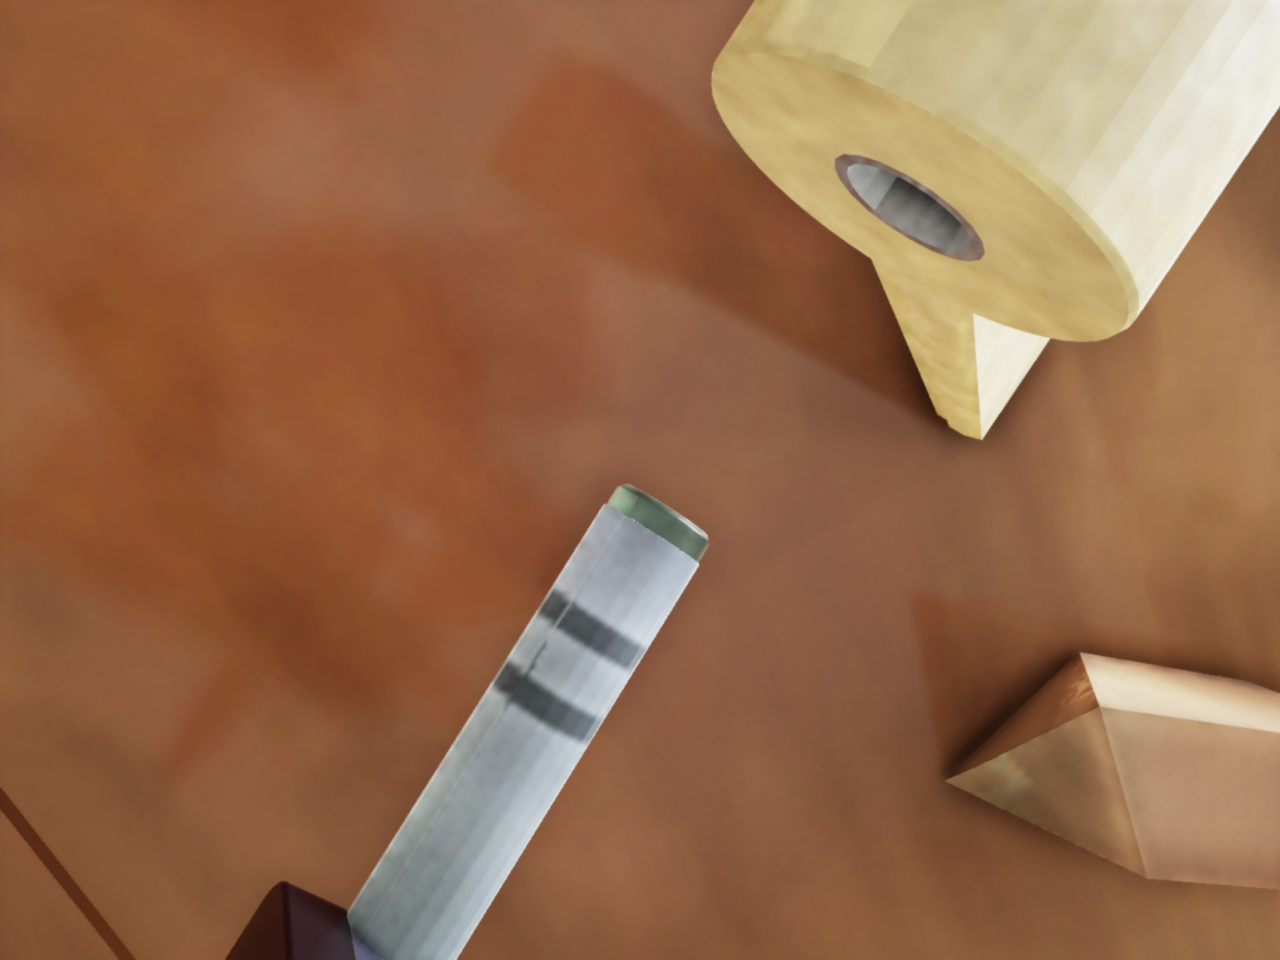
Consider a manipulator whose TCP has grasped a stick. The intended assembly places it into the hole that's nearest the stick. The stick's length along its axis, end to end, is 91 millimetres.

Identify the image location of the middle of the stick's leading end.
(667, 509)
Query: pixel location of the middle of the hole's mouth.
(907, 209)
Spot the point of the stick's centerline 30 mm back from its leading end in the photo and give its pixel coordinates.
(431, 887)
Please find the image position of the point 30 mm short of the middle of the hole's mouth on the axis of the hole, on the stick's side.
(667, 569)
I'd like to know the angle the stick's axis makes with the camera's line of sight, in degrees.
85 degrees
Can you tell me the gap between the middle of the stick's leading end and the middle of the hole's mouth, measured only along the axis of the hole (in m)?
0.0265 m
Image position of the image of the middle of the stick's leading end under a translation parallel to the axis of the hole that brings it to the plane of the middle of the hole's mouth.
(879, 189)
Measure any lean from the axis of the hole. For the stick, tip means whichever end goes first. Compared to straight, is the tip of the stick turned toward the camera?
No
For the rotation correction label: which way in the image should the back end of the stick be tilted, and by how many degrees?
Left, 2°
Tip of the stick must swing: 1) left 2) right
2
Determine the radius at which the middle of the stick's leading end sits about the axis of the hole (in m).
0.0024 m
